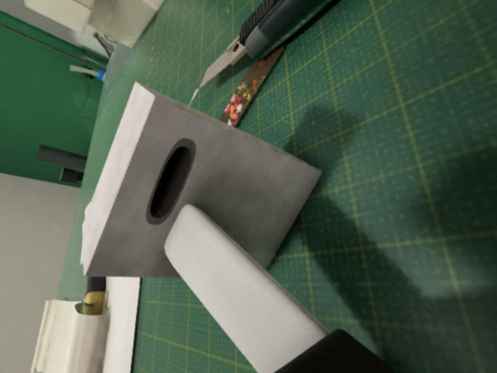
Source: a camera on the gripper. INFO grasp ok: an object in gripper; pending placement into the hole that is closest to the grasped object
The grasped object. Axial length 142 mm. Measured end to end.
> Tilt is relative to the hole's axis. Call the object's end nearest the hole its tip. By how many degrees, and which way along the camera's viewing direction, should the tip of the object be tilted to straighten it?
19° away from the camera
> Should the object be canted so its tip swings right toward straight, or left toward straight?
Right
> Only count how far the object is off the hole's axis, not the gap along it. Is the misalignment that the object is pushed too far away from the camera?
Yes
